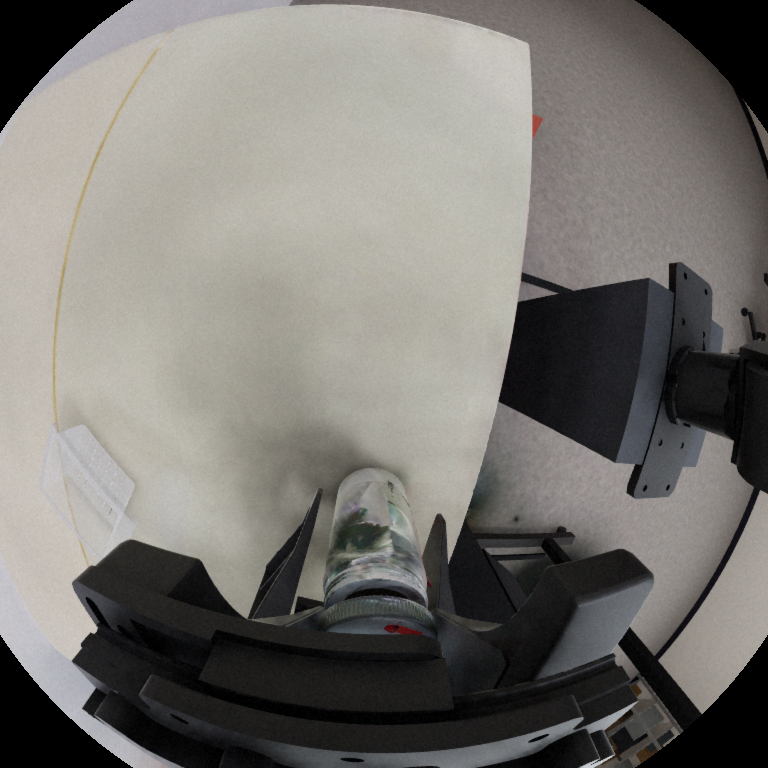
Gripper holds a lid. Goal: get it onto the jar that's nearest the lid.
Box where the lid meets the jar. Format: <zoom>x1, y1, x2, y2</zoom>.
<zoom>300, 510, 470, 680</zoom>
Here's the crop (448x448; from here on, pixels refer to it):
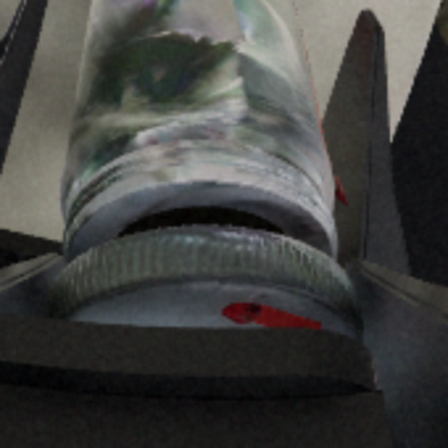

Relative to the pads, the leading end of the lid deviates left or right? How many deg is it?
Unclear from this view: somewhere between 21° left and 19° right. I'd look again from closer, or from another side.

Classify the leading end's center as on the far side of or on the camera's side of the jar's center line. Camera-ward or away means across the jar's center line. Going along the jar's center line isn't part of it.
far side

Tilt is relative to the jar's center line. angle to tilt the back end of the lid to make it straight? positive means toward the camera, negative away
+2°

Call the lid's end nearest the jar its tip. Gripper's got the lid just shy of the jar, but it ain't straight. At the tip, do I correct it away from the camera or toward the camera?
Away

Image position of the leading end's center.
[201, 316]

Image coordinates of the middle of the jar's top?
[200, 270]

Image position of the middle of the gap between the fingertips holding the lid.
[198, 278]

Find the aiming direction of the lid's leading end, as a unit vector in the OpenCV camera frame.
[-0.05, -0.18, 0.98]

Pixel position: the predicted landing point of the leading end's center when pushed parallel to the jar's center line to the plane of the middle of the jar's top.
[201, 303]
